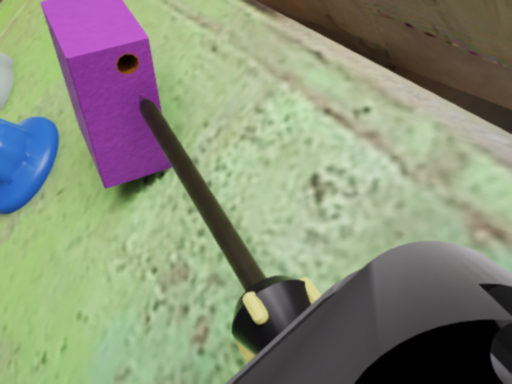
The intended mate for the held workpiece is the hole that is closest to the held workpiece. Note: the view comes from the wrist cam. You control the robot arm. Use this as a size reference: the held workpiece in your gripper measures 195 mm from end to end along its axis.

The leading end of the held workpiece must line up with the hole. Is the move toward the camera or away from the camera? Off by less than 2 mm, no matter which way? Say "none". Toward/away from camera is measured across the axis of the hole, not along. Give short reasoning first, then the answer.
Leading end at (139, 94), hole at (127, 64)
Gap along the axis ≈ 7.0 mm
Pushed straight in, it lands at (133, 84)
Its miss has a component of 20.5 px away from the camera
Scale that way ≈ 2.53 px/mm
Offset = 20.5 / 2.53 = 8.1 mm
Answer: toward

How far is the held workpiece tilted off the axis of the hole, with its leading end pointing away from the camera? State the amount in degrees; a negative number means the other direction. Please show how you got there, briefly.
If it were straight, the held workpiece would be seen about 35° from end-on
It's seen about 34° from end-on
Its rear end leans 35 - 34 = 1° toward the camera, so its leading end points away from the camera
Answer: 1

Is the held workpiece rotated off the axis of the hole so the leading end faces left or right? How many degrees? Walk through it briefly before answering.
Leading end at (139, 94)
50 mm back along its center line: (191, 179)
If it were straight, that would be at (190, 182)
The difference has a component of 1.7 px right
At about 3.51 px/mm, that's 1.7 / 3.51 = 0.5 mm
Its rear end leans asin(0.5 / 50) = 1° that way, so its leading end points left
Answer: left, 1°

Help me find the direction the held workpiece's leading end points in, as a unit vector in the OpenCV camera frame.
[-0.44, -0.60, 0.67]

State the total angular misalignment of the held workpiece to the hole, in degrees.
1°

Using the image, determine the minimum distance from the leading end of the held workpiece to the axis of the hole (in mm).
8.3 mm
